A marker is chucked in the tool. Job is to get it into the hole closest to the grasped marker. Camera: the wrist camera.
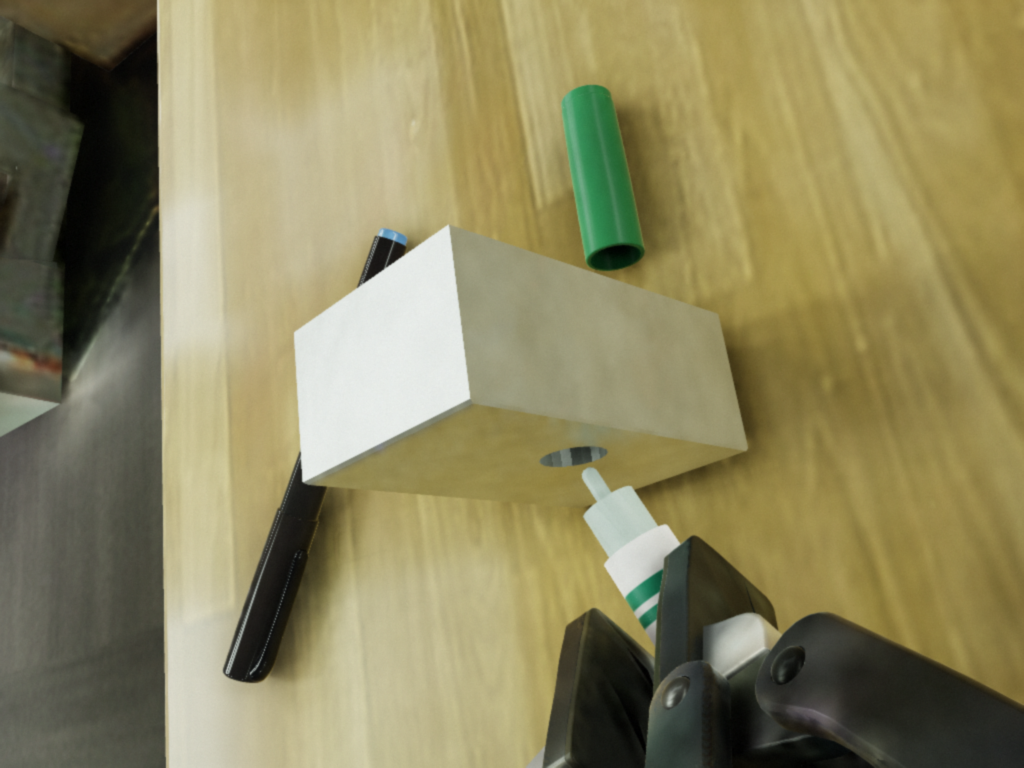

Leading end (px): (585, 468)
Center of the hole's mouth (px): (573, 457)
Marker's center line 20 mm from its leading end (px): (642, 555)
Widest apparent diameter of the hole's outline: 68 px
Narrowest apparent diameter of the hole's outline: 18 px
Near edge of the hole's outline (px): (571, 447)
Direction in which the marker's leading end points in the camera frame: [-0.50, -0.78, 0.36]
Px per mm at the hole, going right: 5.1
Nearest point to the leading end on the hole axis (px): (575, 470)
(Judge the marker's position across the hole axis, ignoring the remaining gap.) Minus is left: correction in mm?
-2.0 mm
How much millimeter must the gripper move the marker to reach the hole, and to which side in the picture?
2.0 mm to the left
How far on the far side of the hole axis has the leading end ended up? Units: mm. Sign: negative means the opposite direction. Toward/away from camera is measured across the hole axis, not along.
-0.4
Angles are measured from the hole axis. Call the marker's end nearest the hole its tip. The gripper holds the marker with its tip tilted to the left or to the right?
The tip is tilted to the left.
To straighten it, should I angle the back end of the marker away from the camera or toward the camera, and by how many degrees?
Away from the camera, 1.6 degrees
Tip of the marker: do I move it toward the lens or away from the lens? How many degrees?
Toward the lens, 1.6°
